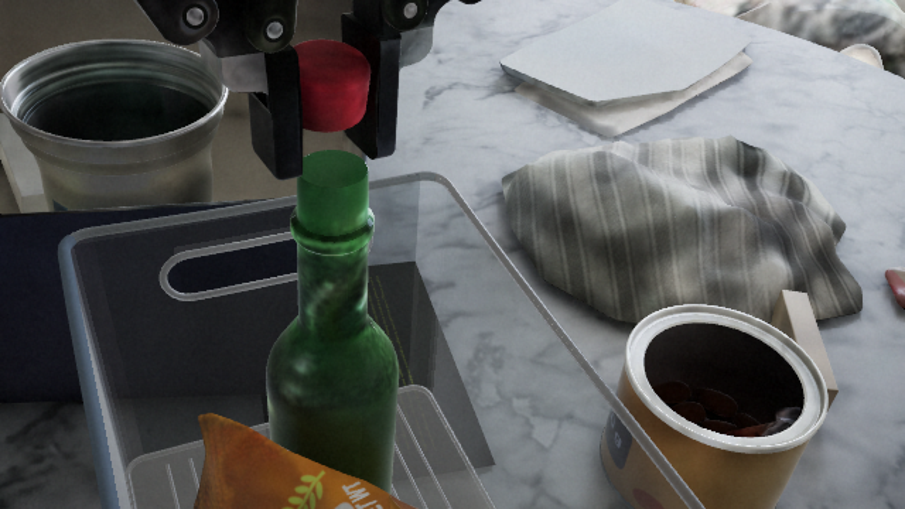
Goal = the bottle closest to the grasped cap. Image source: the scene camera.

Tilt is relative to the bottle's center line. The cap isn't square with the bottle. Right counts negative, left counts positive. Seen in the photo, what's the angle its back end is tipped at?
-3.4°
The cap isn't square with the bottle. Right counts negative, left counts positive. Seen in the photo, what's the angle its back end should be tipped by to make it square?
3.4°
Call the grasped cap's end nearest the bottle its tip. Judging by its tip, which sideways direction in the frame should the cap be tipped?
Right
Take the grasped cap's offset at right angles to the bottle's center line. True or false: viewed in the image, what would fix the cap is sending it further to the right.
True
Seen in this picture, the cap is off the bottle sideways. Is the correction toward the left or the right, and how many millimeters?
Toward the right, 2.7 mm
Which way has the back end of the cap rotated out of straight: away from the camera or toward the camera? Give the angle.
Toward the camera, 9.4°
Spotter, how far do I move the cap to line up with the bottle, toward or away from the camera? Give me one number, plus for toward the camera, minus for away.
-2.4 mm
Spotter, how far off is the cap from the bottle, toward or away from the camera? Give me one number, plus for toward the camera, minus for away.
+2.4 mm
